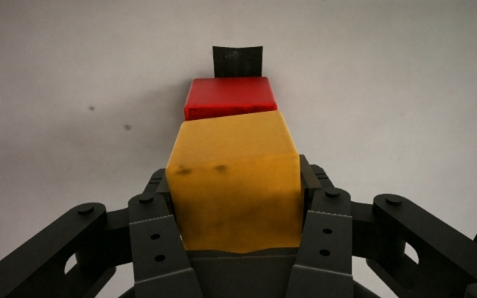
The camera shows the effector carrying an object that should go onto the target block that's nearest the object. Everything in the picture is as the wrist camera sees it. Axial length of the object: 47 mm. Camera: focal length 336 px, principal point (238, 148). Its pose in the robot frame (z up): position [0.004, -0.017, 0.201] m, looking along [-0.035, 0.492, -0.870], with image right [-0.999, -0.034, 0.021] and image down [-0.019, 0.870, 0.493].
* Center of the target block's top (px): (231, 148)
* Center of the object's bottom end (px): (237, 158)
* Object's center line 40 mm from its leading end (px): (238, 206)
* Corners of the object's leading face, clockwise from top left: (181, 120), (280, 108), (286, 192), (198, 202)
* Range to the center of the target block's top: 17.6 cm
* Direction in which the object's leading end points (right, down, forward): [-0.02, -0.44, 0.90]
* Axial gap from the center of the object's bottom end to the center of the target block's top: 10.6 mm
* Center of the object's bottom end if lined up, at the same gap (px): (232, 158)
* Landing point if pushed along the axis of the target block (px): (236, 148)
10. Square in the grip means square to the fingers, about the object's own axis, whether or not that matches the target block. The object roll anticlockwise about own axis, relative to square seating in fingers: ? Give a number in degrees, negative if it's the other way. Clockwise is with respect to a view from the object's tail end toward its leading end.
6
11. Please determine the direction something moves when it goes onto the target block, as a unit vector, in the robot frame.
[0.00, 0.00, -1.00]
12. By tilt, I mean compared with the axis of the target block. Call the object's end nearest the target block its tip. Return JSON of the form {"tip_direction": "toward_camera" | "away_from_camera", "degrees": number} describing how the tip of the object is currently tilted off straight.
{"tip_direction": "away_from_camera", "degrees": 4}
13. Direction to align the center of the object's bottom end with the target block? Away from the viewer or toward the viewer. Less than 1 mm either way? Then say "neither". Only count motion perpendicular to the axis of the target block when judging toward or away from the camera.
neither
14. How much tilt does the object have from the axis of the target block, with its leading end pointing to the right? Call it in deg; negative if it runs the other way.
0
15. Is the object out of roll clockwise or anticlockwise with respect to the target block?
Anticlockwise
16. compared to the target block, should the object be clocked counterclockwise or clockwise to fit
clockwise
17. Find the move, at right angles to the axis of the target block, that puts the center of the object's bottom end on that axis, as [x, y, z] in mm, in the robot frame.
[2.5, 0.0, 0.0]
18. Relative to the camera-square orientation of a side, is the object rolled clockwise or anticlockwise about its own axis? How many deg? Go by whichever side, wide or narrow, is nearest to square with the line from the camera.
Anticlockwise, 5°
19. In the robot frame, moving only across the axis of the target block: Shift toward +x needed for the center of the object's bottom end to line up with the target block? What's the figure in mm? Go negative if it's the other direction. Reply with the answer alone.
2.5
